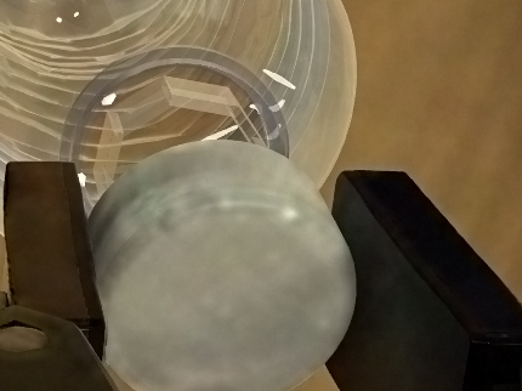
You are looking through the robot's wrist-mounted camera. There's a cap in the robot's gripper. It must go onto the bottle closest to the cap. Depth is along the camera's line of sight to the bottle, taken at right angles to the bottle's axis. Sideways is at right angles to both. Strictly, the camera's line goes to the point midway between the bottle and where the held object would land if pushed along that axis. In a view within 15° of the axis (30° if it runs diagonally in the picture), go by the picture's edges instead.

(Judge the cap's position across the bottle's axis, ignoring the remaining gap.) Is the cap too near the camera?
Yes
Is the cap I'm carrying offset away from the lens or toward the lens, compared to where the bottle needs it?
It's offset toward the lens.
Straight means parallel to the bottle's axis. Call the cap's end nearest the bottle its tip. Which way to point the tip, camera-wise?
Away from the camera.
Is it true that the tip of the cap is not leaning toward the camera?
No
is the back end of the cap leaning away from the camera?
yes
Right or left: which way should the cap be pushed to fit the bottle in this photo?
It should be pushed to the right.
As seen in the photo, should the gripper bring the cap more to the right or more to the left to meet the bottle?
It should bring it more to the right.
